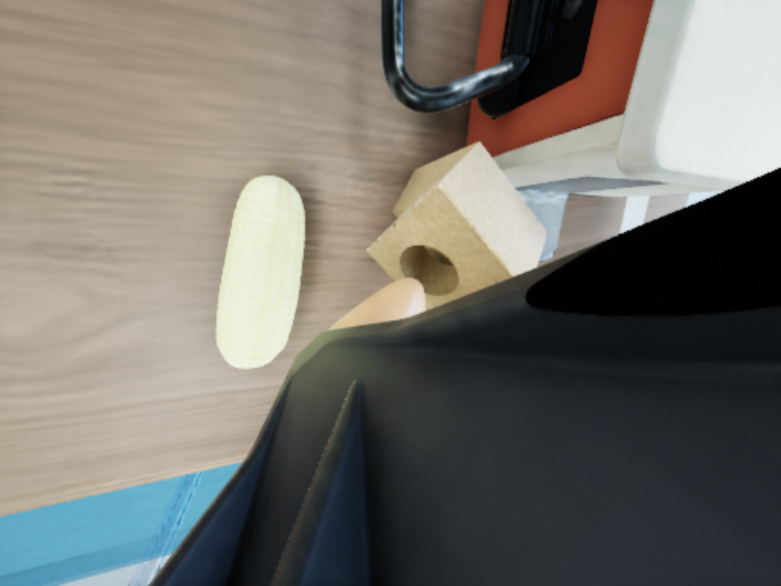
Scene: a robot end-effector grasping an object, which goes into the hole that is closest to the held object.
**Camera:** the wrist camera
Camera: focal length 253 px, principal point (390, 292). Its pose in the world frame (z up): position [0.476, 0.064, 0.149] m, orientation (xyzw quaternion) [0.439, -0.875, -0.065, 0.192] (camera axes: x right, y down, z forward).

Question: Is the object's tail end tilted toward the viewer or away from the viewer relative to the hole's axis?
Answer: away

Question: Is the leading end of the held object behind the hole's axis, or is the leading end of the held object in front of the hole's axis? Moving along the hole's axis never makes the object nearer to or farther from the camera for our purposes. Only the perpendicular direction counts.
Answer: in front

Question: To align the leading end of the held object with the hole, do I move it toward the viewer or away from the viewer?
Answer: away

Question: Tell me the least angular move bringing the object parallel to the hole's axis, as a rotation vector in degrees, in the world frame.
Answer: [5, 4, -7]

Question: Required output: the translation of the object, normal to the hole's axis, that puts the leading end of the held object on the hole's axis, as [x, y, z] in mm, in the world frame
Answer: [-4.2, 1.9, -2.9]

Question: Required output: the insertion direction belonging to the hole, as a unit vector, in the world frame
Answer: [0.00, -0.84, -0.54]

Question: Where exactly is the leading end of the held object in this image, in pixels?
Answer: (415, 281)

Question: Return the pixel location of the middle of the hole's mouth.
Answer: (427, 272)

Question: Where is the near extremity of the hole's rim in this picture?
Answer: (441, 252)

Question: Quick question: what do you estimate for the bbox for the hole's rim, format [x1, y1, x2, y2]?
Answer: [399, 245, 458, 295]

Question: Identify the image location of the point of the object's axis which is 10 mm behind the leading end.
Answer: (401, 304)

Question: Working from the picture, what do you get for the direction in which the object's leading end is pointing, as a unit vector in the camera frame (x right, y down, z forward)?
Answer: [0.49, -0.77, 0.41]

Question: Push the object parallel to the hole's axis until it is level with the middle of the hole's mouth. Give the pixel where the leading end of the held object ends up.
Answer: (429, 261)

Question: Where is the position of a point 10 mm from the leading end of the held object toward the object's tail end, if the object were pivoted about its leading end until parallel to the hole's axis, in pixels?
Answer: (400, 301)
